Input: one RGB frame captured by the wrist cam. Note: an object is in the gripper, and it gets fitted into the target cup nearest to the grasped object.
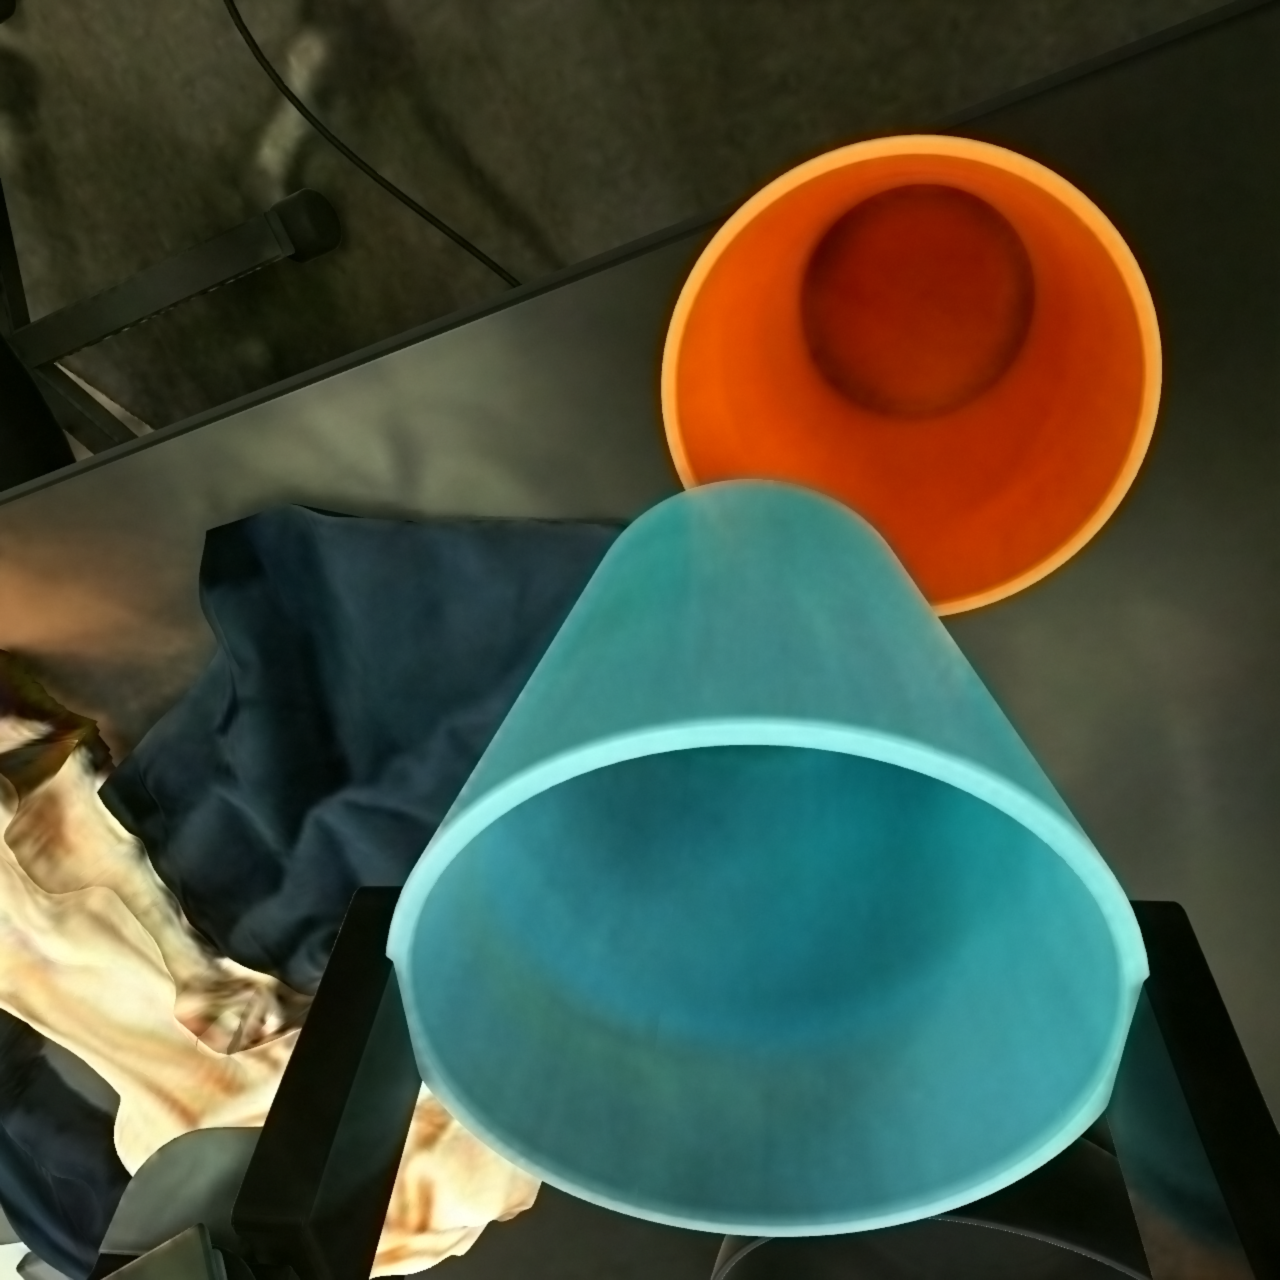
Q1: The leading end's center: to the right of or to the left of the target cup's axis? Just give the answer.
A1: Left
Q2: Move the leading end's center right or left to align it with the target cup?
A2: Right
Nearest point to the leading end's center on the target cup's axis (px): (890, 428)
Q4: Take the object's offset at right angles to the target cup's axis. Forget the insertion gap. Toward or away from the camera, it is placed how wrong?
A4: Too far away from the camera
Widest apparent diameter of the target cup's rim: 474 px
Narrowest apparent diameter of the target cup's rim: 446 px
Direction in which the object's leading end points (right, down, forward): [0.08, -0.52, 0.85]
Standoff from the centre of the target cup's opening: 0.0131 m
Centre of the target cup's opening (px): (895, 404)
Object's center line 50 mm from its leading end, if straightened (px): (681, 797)
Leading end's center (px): (747, 624)
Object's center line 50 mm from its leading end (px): (749, 815)
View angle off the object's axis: 30 degrees
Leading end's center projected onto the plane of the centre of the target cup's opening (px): (759, 592)
